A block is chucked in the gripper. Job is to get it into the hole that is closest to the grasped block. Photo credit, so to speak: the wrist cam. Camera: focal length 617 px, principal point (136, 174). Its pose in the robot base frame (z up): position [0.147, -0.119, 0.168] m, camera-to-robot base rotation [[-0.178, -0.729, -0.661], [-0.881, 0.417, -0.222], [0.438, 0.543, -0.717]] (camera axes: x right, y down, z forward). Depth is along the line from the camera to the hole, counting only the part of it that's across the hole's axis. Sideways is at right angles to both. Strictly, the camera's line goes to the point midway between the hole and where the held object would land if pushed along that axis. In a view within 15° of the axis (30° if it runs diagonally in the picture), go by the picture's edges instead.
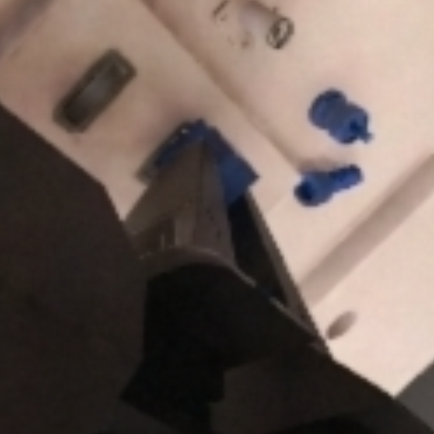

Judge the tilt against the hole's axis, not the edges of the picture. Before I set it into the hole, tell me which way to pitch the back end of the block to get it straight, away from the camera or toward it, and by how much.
Away from the camera by 12.8°
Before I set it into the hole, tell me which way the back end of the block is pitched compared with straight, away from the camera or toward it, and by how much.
Toward the camera by 12.8°
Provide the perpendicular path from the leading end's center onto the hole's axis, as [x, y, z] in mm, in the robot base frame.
[-3.8, 4.4, 0.0]
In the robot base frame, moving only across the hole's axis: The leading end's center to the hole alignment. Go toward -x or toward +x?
-x
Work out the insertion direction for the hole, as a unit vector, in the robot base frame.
[0.00, 0.00, -1.00]
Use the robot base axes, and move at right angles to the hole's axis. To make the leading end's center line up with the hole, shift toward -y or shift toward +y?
+y
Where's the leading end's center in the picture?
(187, 146)
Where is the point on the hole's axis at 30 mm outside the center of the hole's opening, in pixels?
(227, 218)
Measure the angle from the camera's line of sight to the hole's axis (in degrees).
45.3 degrees
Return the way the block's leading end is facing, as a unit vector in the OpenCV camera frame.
[-0.23, -0.49, 0.84]
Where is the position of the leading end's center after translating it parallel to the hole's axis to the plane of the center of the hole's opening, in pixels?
(183, 142)
